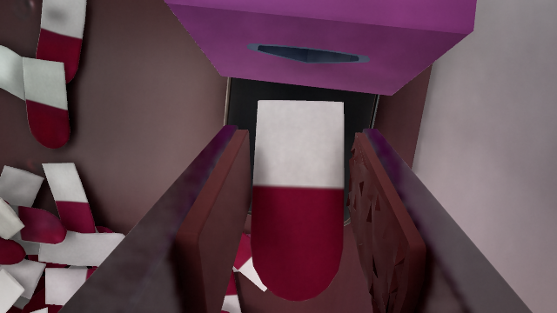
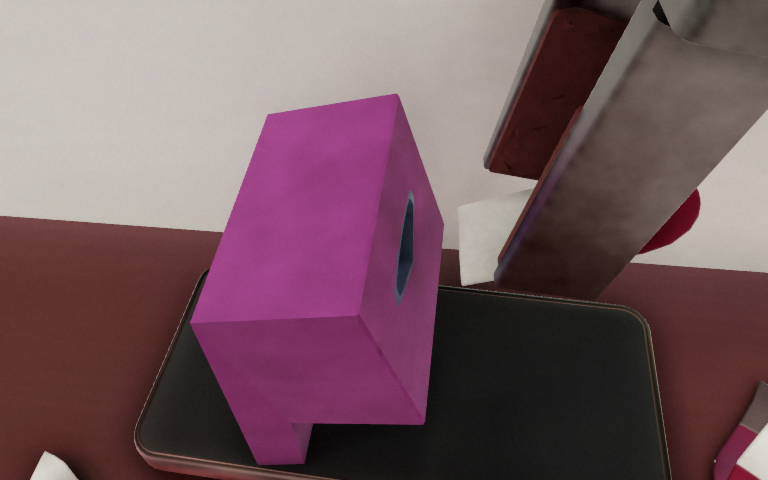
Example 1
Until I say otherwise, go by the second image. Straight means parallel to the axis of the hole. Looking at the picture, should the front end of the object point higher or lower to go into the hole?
higher
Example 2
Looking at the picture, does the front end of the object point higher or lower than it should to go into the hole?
lower
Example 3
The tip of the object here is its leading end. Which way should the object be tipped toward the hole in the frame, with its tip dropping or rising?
rising
